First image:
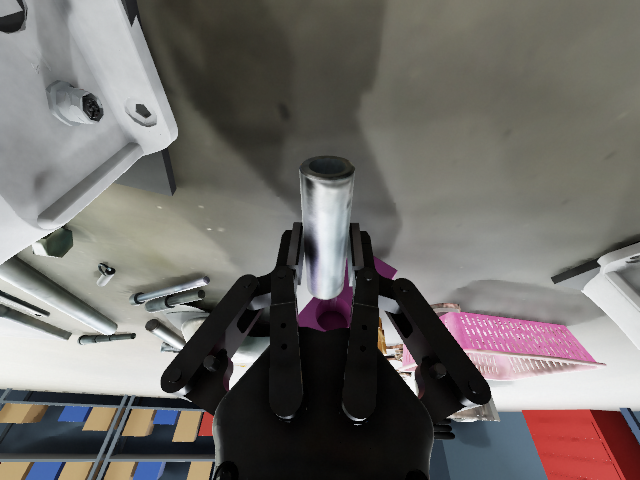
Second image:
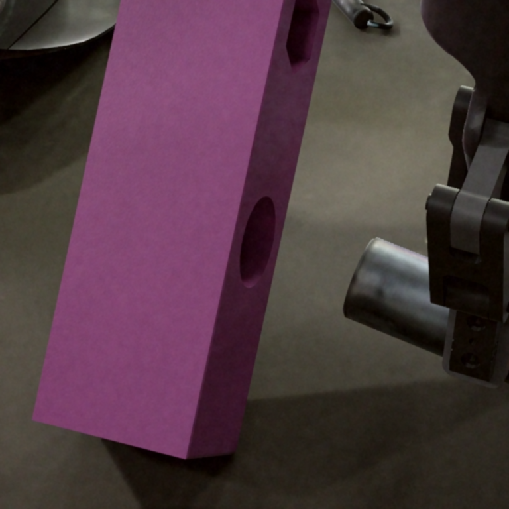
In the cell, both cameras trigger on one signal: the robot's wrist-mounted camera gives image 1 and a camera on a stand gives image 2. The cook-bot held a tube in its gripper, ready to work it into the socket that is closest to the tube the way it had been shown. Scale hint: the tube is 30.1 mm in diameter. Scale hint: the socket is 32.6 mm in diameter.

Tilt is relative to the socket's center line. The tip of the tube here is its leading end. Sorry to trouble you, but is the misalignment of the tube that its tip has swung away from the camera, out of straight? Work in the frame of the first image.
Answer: No

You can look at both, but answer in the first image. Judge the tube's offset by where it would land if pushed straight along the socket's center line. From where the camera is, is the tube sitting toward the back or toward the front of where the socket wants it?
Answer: back

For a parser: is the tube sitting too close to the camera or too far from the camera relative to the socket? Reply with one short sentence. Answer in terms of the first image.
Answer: It is too far from the camera.

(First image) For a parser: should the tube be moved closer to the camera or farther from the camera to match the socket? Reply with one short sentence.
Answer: It should be moved closer to the camera.

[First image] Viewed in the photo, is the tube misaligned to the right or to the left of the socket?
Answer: Left

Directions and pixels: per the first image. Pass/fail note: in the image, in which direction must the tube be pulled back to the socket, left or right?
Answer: Right
